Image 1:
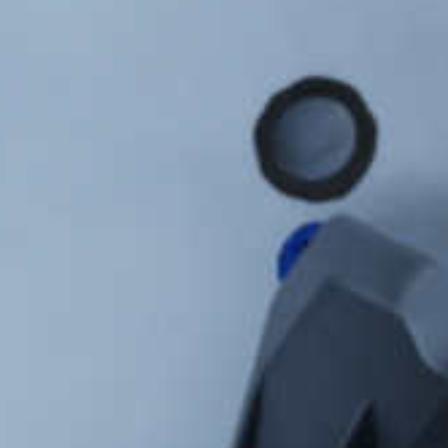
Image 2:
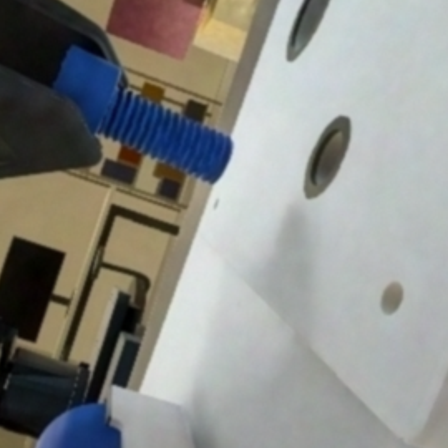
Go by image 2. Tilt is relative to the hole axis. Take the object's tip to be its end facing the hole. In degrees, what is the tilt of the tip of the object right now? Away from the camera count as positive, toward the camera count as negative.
+6°
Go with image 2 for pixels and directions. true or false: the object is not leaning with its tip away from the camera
false
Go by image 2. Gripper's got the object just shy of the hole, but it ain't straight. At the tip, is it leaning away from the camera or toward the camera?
Away
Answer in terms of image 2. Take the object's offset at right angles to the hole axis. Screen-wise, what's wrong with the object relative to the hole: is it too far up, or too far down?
It's too far down on the screen.
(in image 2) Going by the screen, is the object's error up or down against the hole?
The error is down on the screen.
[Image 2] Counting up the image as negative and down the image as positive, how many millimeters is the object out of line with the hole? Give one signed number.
+5.9 mm
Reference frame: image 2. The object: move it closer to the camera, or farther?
Closer
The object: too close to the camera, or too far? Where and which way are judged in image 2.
Too far
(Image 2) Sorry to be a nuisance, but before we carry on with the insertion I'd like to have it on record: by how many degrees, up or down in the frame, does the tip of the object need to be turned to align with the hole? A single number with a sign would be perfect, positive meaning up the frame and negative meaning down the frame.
+5°
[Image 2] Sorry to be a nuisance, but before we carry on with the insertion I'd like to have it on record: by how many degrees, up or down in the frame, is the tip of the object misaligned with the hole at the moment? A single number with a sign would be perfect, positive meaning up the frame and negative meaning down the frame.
-5°
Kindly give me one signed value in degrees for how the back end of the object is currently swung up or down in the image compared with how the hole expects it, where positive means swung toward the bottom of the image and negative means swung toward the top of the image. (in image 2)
-5°
